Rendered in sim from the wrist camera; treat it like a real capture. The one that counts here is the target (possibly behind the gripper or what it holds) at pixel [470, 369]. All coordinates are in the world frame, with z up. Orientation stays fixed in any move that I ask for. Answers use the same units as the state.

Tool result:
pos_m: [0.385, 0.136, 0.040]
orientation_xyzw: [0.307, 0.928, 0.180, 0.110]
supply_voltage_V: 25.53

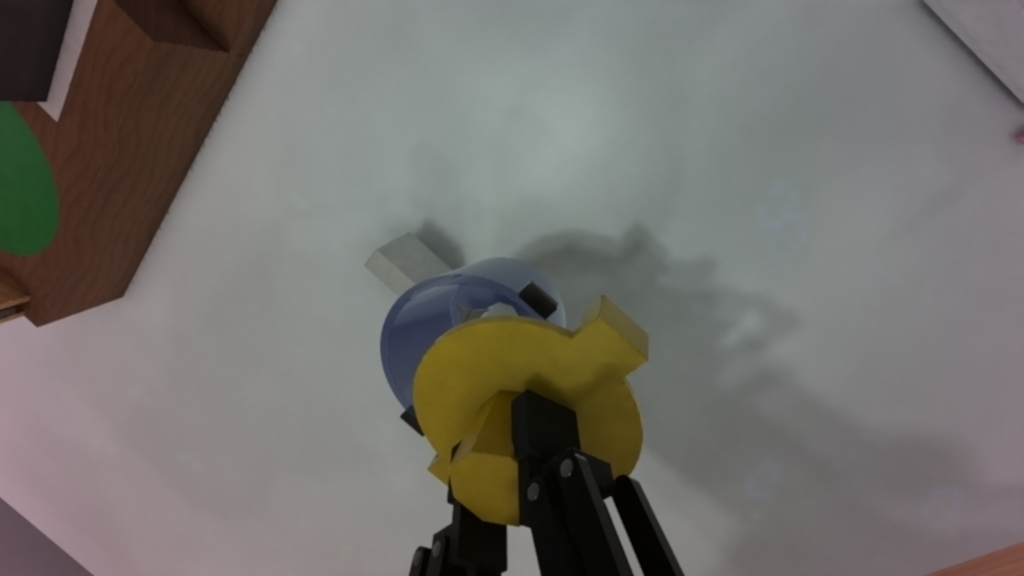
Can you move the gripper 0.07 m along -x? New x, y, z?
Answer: [0.315, 0.136, 0.040]
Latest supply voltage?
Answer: 25.53 V
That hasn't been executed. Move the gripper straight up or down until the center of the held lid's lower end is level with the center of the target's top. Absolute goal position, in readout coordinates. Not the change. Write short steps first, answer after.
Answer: Now at [0.385, 0.136, 0.040]
Move by [0.000, 0.000, -0.007]
x: 0.385 + 0.000 = 0.385
y: 0.136 + 0.000 = 0.136
z: 0.040 - 0.007 = 0.033
Answer: [0.385, 0.136, 0.033]
